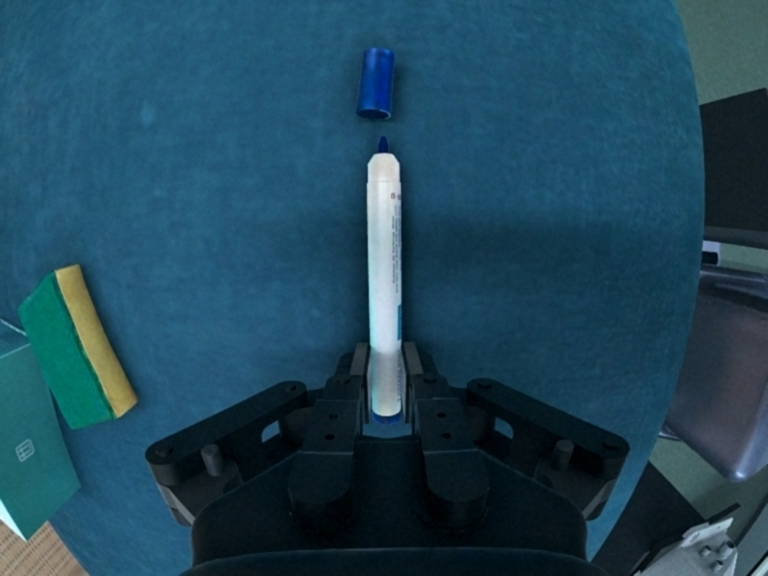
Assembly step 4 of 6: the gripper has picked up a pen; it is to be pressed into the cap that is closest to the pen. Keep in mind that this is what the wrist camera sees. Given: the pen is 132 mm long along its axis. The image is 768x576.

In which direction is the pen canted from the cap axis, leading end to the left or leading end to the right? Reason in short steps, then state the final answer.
Leading end at x=383, y=136
50 mm back along its center line: x=384, y=253
If it were straight, that would be at x=373, y=253
The difference has a component of 11.1 px to the right
At about 2.36 px/mm, that's 11.1 / 2.36 = 4.7 mm
Its tail end leans asin(4.7 / 50) = 5° that way, so its leading end points to the left
So: left
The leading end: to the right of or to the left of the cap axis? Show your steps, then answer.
Leading end at x=383, y=136, cap at x=373, y=114
Gap along the axis ≈ 10.0 mm
Pushed straight in, it lands at x=385, y=115
Its miss has a component of 12.1 px to the right
Scale that way ≈ 2.35 px/mm
Offset = 12.1 / 2.35 = 5.1 mm
So: right
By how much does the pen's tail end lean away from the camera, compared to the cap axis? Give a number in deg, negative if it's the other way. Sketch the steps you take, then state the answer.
If it were straight, the pen would be seen about 76° from end-on
It's seen about 77° from end-on
Its tail end leans 77 - 76 = 1° further from the camera, so its leading end points nearer to the camera
So: 1
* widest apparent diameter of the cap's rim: 32 px
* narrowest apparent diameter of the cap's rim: 10 px
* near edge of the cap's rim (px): x=373, y=109
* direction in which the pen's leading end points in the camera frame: [-0.01, -0.98, -0.21]
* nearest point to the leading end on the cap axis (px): x=371, y=136
